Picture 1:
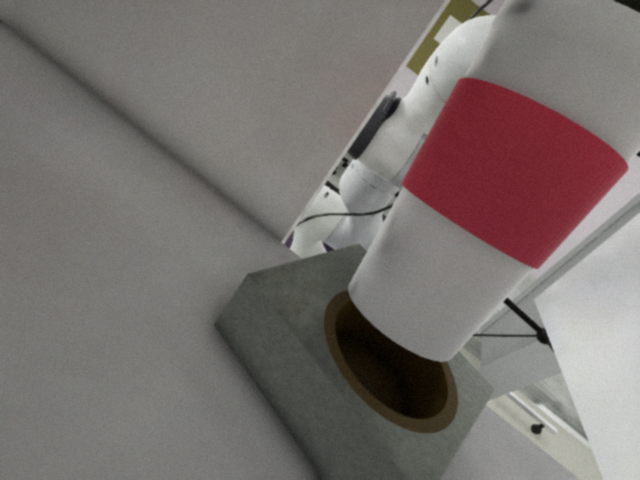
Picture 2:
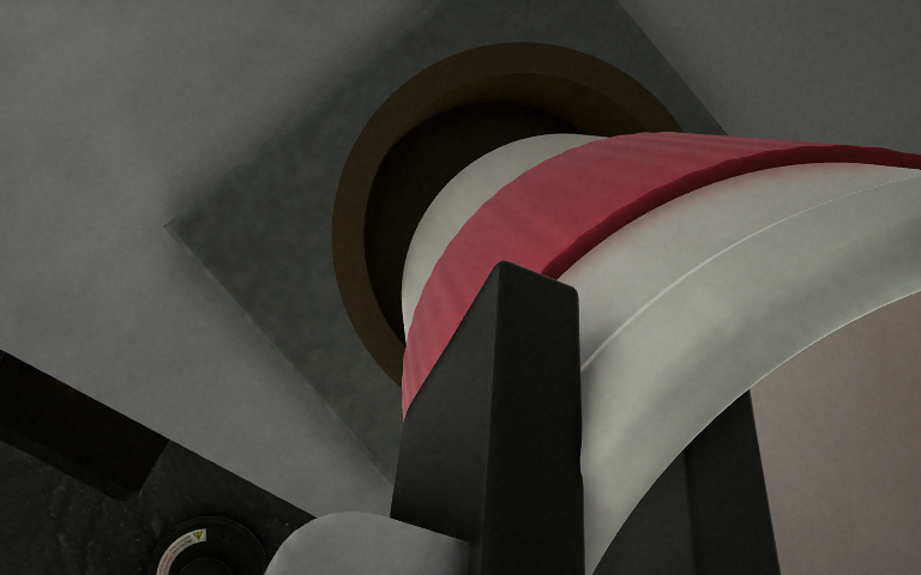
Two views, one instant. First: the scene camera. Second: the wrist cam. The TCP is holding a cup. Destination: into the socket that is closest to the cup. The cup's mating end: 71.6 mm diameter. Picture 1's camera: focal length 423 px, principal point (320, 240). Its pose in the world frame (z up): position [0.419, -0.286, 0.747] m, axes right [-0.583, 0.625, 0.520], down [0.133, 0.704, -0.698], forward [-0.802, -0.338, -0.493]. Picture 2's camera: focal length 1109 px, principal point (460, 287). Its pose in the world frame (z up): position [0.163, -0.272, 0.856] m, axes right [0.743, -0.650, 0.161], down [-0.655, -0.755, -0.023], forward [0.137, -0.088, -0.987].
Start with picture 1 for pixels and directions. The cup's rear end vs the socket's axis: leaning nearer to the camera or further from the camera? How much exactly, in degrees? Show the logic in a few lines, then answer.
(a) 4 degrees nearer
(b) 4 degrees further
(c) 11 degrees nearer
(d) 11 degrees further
If it were straight, the cup would be seen about 60° from end-on
It's seen about 71° from end-on
Its rear end leans 71 - 60 = 11° further from the camera, so its leading end points nearer to the camera
Final answer: d
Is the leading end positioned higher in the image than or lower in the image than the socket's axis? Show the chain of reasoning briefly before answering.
Leading end at (399, 318), socket at (392, 352)
Gap along the axis ≈ 14.6 mm
Pushed straight in, it lands at (384, 333)
Its miss has a component of 19.9 px toward the top of the picture
Scale that way ≈ 1.85 px/mm
Offset = 19.9 / 1.85 = 10.8 mm
Final answer: Higher
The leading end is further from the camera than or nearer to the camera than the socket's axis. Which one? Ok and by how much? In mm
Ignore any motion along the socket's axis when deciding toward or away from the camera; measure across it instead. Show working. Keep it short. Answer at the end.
Picture 1: leading end at (399, 318), socket at (392, 352)
Picture 2: leading end at (557, 290), socket at (529, 237)
Let g be the gap along the axis, d the offset away from picture 1's camera, and s the offset downward in picture 1
s ≈ -10.8 mm
In picture 1 it looks 15.8 mm out along the axis: 0.83 g + 0.56 d + 0.01 s = 15.8
In picture 2 it looks 2.5 mm out along the axis: 0.23 g - 0.86 d - 0.46 s = 2.5
Solving: g = 14.6 mm, d = 6.8 mm
Final answer: Further, 6.8 mm
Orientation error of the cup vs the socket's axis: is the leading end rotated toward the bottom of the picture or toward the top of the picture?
Down
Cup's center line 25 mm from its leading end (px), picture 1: (425, 282)
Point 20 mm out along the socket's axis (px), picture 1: (415, 331)
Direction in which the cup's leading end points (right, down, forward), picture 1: [-0.49, 0.82, 0.28]
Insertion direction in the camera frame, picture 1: [-0.52, 0.70, 0.49]
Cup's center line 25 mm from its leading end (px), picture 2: (587, 320)
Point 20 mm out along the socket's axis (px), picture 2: (550, 231)
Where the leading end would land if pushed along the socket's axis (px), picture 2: (541, 292)
